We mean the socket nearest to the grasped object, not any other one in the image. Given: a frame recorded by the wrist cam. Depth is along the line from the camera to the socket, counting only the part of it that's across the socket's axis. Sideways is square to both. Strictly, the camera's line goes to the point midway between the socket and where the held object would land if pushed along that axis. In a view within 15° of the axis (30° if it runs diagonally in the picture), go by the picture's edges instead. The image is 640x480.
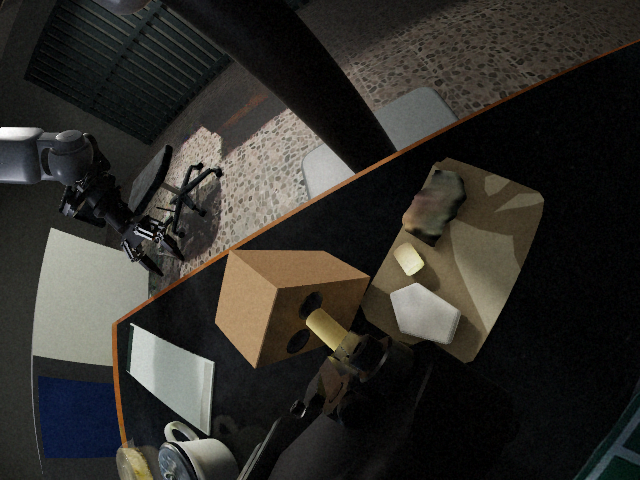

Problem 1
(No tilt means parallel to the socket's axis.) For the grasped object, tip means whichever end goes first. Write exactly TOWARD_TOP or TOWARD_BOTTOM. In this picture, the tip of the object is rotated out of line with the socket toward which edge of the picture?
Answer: TOWARD_TOP
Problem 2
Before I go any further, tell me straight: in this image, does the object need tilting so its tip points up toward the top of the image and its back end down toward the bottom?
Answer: No
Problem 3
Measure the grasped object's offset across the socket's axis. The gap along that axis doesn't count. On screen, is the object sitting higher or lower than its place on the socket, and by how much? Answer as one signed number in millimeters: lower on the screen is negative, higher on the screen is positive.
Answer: -4 mm
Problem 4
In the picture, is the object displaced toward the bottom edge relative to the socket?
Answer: Yes
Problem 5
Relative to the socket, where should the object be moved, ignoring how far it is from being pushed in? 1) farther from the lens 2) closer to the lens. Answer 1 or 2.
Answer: 2
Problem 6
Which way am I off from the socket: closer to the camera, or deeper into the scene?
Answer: Deeper into the scene.
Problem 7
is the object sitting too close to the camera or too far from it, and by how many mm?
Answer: too far from the camera, 4 mm
